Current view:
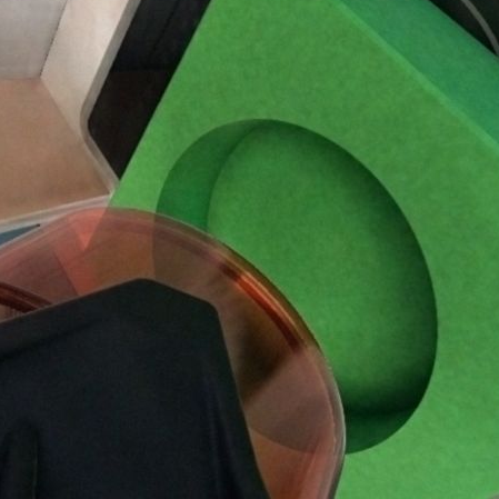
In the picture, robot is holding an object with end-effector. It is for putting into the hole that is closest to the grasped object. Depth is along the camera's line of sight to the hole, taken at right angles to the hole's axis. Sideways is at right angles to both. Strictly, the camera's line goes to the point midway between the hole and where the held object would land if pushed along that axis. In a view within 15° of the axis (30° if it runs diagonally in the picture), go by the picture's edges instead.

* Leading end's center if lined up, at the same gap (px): (152, 340)
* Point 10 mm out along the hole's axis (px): (236, 302)
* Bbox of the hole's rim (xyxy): [153, 118, 437, 454]

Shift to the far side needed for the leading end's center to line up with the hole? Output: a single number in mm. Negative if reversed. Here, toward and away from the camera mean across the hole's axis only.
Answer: -5.0

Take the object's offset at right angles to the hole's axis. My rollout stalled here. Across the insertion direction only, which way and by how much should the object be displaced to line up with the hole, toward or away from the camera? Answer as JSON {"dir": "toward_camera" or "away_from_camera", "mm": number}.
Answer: {"dir": "toward_camera", "mm": 5.0}
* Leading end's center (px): (155, 378)

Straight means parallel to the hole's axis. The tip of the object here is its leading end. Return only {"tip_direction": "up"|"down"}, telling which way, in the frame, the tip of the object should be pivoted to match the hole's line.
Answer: {"tip_direction": "down"}

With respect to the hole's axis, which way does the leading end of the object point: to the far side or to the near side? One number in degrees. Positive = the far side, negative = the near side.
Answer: 10.7
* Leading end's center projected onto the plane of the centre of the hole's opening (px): (264, 324)

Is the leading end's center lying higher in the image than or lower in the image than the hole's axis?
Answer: Lower

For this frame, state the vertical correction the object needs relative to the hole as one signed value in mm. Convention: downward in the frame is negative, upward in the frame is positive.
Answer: +7.4 mm
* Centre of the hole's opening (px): (263, 290)
